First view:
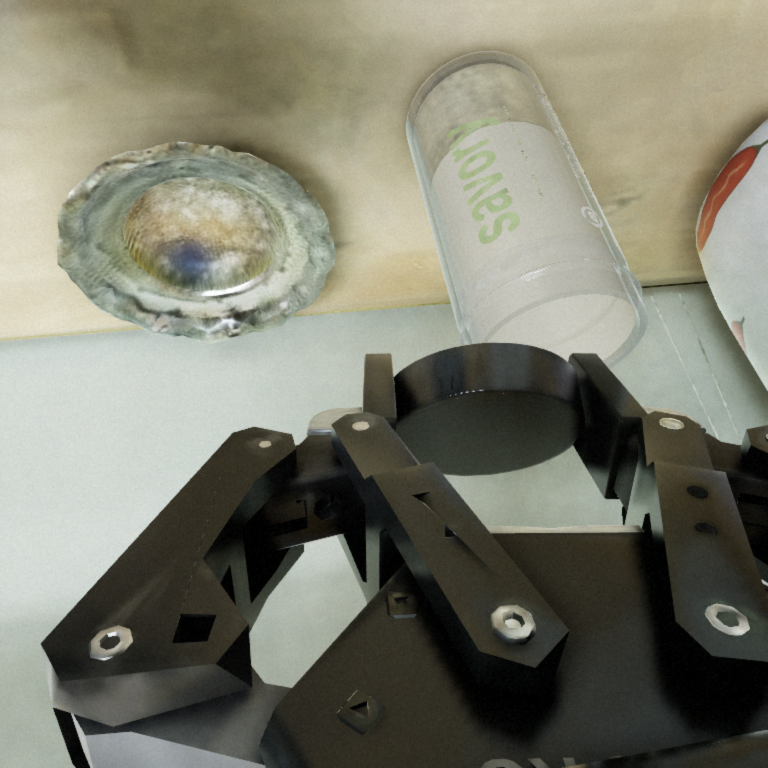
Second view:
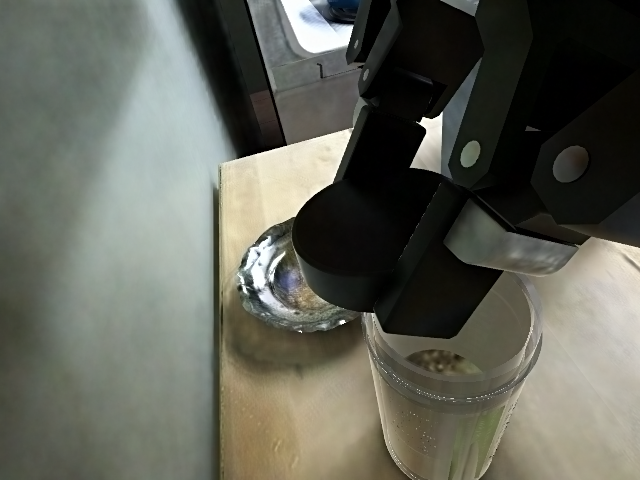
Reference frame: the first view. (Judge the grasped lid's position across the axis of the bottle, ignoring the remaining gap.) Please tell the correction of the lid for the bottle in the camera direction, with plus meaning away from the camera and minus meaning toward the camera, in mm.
-2.7 mm
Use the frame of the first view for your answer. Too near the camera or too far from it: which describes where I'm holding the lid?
Too far from it.
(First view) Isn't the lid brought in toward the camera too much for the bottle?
No
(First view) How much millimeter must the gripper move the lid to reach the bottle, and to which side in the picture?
22.9 mm to the right
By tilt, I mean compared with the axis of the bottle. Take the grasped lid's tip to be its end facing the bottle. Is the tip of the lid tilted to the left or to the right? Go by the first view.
The tip is tilted to the right.
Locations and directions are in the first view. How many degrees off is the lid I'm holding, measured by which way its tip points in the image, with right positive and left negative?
7°
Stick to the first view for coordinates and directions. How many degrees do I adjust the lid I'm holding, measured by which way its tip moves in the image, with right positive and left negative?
-7°
